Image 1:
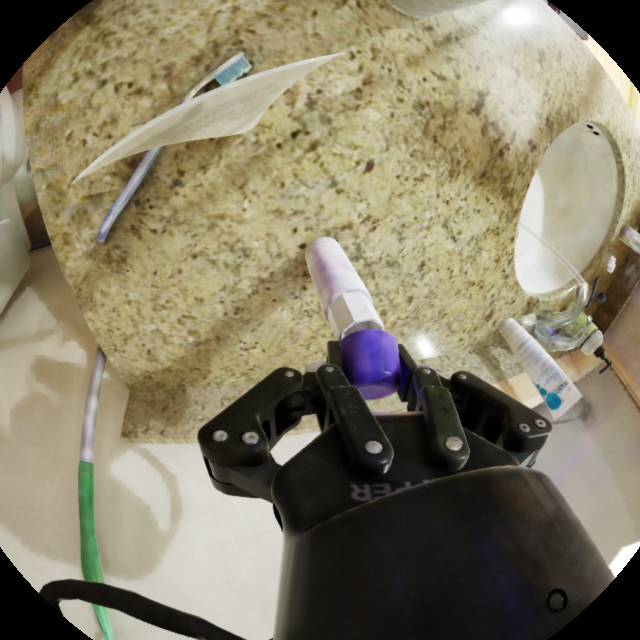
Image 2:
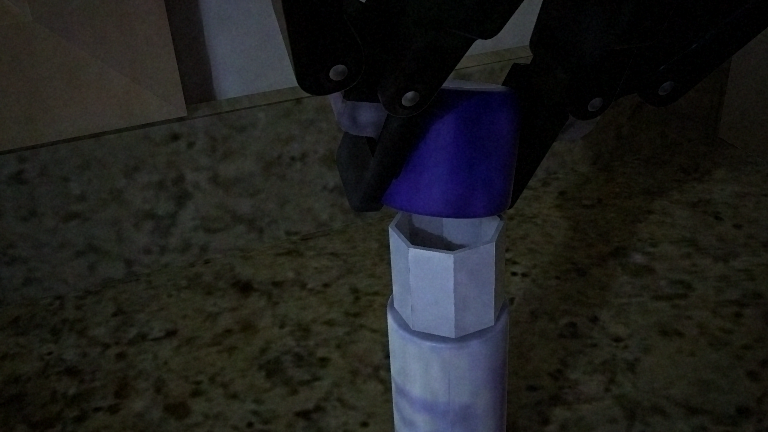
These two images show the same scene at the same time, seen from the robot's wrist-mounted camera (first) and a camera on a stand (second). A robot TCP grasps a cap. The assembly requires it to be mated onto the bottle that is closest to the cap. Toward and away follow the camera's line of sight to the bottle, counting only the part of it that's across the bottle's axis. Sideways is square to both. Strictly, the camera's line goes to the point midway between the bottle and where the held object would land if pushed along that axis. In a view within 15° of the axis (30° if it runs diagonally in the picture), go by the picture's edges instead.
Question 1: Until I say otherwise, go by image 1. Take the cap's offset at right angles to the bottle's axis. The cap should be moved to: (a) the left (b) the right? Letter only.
a
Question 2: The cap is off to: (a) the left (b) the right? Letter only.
b
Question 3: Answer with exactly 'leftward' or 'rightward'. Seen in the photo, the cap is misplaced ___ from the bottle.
rightward
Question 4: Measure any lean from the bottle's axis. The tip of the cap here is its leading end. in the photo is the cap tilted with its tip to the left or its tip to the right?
right
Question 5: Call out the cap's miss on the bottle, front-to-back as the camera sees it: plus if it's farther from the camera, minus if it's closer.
+0.8 mm
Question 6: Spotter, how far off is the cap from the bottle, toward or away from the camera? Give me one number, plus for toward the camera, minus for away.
-0.8 mm
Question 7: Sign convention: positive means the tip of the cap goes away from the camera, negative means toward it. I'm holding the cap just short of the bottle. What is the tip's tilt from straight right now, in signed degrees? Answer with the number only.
-6
